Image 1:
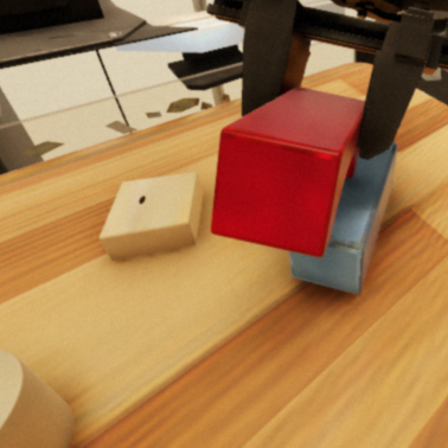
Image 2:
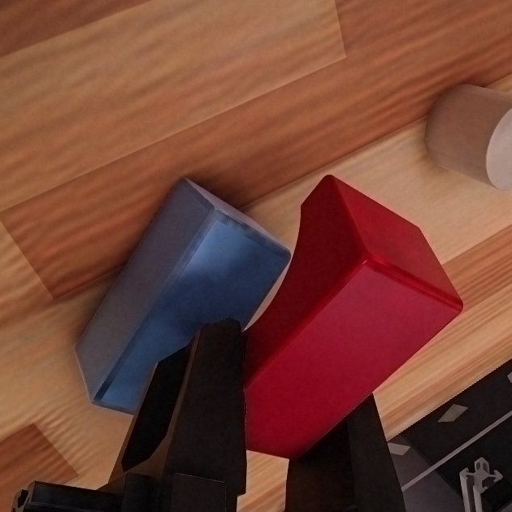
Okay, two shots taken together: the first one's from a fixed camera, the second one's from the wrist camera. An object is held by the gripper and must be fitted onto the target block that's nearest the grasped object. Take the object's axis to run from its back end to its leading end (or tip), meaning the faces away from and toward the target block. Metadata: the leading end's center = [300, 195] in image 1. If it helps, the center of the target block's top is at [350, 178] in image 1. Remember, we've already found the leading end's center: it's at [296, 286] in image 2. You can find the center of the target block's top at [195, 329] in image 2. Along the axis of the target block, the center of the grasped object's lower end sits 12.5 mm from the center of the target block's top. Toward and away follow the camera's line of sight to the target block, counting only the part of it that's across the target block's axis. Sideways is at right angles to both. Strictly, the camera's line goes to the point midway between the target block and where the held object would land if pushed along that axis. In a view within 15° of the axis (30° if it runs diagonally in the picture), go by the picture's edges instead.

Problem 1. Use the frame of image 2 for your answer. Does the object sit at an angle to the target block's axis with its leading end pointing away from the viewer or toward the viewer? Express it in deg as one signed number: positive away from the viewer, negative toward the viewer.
-4

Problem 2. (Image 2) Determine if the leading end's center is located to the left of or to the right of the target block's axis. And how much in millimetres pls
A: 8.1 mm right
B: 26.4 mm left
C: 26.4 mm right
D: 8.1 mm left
C

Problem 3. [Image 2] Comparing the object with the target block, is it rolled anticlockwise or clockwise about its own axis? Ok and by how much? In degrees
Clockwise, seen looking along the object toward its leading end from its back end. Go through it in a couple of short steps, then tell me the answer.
Across its leading end, its midline runs from [232, 359] to [374, 198]
Matched to the target block, that would run from [222, 355] to [384, 205]
So it's rolled about 7° anticlockwise
Final answer: 7 deg anticlockwise

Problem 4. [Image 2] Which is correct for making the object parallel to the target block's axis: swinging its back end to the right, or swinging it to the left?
Right
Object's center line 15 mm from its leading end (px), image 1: [306, 154]
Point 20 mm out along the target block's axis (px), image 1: [351, 139]
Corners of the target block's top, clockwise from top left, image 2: [215, 208], [296, 257], [179, 430], [88, 406]
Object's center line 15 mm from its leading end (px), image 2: [309, 329]
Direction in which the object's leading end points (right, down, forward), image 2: [-0.22, -0.69, 0.69]
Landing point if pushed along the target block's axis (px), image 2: [275, 267]
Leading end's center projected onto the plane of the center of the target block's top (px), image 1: [302, 220]
